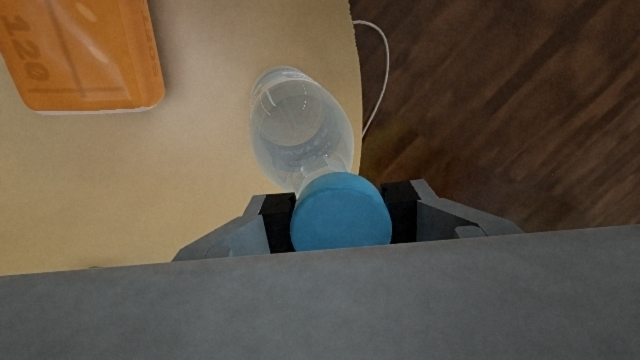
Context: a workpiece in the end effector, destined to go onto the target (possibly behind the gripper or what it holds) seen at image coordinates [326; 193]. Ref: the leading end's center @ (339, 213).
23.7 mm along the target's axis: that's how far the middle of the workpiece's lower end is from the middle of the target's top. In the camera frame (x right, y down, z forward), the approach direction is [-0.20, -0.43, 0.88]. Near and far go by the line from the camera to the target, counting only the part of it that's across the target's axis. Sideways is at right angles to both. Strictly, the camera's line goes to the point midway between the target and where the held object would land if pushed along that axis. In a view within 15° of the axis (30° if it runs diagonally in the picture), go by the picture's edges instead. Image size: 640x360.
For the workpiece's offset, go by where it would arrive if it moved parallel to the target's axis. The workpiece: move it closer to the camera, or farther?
Farther

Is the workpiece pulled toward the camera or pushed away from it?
pulled

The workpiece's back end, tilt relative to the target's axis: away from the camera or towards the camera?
towards

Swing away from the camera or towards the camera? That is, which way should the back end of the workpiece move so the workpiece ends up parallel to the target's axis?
away

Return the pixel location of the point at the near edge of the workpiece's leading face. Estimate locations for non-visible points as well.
(322, 173)

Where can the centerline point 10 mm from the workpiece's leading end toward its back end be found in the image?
(340, 226)

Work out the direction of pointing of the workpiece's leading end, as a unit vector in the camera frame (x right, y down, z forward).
[0.04, -0.31, 0.95]

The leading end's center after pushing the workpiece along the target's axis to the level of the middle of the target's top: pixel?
(324, 183)
